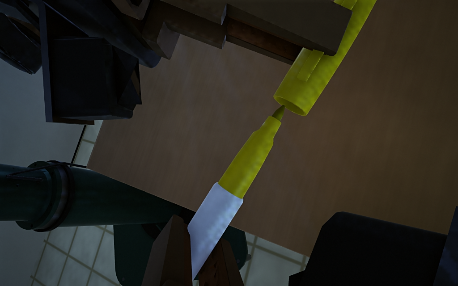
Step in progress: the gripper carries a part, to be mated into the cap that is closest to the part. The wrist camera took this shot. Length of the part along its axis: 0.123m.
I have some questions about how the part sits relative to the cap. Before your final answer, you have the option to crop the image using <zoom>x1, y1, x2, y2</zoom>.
<zoom>220, 60, 320, 160</zoom>
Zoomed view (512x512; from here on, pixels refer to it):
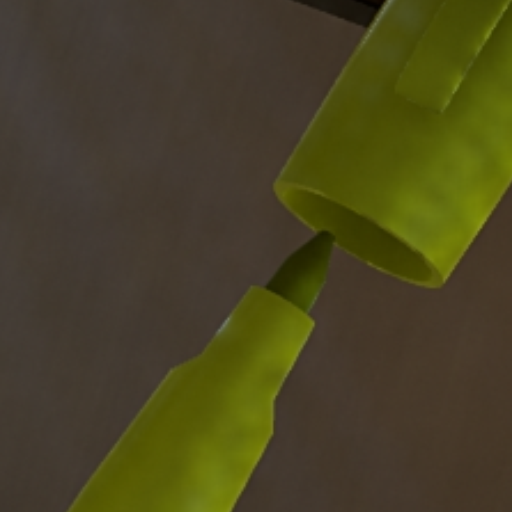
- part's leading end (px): [328, 233]
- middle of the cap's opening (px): [357, 235]
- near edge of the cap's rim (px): [368, 219]
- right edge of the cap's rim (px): [432, 280]
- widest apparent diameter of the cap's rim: 172 px
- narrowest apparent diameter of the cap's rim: 37 px
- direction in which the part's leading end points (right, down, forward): [0.54, -0.84, 0.02]
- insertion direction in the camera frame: [0.53, -0.85, -0.01]
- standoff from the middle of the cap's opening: 0.2 mm
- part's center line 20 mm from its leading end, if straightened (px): [175, 475]
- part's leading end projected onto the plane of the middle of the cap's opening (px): [330, 231]
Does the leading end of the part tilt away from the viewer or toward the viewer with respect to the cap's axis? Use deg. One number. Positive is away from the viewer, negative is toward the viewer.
2
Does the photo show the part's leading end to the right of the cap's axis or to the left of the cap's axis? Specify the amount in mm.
left, 1.7 mm
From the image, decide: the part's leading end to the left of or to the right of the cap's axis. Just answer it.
left
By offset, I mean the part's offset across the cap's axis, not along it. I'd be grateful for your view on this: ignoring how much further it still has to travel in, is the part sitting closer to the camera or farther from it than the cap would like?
farther
